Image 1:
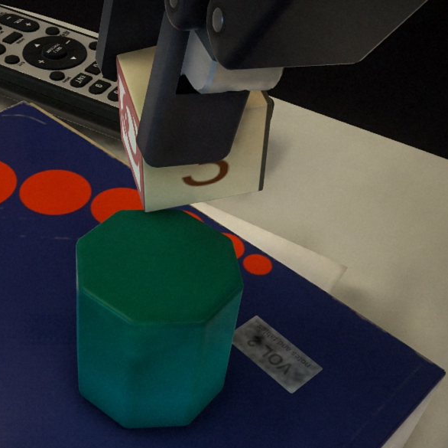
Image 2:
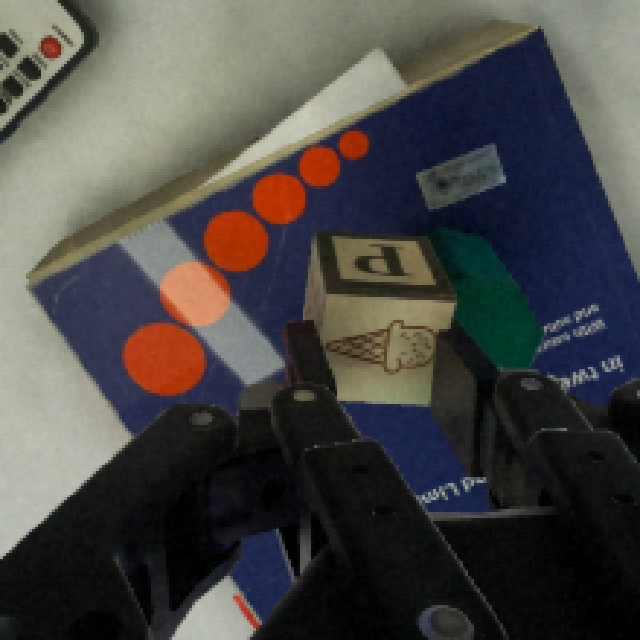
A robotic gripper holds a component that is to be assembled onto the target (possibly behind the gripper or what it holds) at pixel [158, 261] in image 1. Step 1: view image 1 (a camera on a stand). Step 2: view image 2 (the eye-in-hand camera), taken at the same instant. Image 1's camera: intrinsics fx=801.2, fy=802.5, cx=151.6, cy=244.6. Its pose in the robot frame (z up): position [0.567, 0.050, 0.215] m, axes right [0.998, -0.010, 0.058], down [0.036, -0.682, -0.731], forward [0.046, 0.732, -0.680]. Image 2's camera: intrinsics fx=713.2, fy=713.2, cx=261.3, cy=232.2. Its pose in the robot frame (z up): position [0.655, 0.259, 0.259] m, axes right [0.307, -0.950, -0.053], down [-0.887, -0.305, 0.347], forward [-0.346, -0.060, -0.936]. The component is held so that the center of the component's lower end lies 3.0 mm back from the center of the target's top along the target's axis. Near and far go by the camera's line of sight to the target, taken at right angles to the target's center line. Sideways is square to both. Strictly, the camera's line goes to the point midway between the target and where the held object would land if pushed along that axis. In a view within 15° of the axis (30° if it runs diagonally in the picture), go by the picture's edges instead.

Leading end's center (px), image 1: (189, 164)
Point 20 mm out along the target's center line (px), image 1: (164, 195)
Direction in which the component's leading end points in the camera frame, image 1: [0.03, 0.65, 0.76]
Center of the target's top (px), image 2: (467, 345)
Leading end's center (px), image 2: (362, 284)
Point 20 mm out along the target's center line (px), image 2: (485, 385)
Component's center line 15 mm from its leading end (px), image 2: (371, 317)
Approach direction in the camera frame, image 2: [0.05, -0.35, 0.94]
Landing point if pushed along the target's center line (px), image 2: (361, 280)
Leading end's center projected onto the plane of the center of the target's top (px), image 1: (188, 173)
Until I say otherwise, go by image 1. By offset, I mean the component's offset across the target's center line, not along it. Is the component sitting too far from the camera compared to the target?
Yes
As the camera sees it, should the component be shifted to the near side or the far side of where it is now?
the near side
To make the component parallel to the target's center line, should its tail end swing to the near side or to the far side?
Far side
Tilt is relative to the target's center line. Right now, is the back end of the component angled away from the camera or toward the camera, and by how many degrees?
Toward the camera, 7 degrees
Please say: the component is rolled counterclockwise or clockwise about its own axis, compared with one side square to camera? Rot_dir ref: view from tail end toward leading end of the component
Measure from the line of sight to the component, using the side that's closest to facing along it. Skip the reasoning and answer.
Counterclockwise
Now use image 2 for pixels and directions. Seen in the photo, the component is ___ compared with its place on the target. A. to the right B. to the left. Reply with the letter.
B
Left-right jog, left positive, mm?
-21.4 mm
